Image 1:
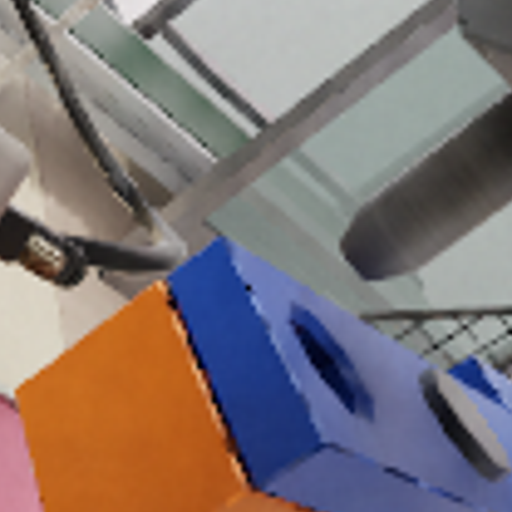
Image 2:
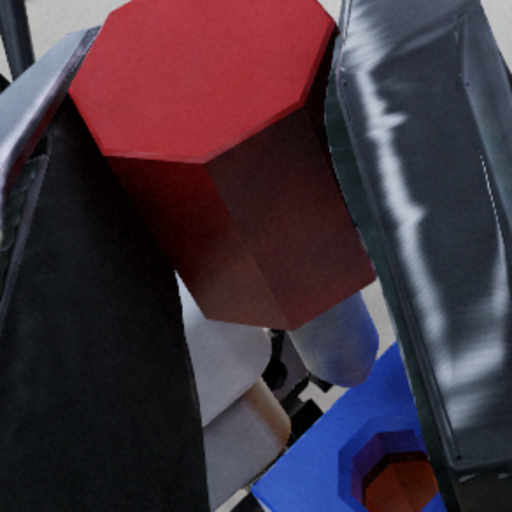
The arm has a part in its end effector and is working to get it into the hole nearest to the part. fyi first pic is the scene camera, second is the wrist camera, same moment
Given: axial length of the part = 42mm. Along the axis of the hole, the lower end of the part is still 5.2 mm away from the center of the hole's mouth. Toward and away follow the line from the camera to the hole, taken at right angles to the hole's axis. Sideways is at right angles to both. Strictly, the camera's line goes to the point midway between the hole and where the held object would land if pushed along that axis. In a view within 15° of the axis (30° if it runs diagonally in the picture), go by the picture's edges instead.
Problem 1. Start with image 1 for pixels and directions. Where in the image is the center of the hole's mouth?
(330, 360)
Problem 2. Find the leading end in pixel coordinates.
(353, 263)
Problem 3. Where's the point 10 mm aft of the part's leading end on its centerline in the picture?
(443, 196)
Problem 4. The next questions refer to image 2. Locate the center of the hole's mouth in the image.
(393, 468)
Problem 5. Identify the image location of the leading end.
(351, 368)
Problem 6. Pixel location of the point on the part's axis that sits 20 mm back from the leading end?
(290, 243)
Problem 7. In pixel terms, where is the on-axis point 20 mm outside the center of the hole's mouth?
(343, 360)
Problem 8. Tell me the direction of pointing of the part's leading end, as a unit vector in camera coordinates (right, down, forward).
[0.26, 0.63, 0.73]
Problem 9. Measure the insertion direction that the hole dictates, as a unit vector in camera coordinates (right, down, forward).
[0.24, 0.62, 0.75]
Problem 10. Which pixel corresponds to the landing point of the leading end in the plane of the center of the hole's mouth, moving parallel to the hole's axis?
(363, 395)
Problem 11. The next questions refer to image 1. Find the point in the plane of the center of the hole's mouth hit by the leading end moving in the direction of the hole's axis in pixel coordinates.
(307, 296)
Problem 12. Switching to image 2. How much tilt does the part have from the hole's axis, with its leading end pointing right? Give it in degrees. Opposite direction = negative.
1
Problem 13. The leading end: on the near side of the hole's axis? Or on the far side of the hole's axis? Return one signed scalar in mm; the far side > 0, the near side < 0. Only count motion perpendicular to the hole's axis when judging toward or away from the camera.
8
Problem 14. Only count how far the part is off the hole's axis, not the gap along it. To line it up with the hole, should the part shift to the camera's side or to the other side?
the camera's side
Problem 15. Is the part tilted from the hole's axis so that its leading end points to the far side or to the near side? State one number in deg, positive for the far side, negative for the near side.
-1
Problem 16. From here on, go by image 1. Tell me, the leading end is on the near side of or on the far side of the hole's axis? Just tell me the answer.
Far side
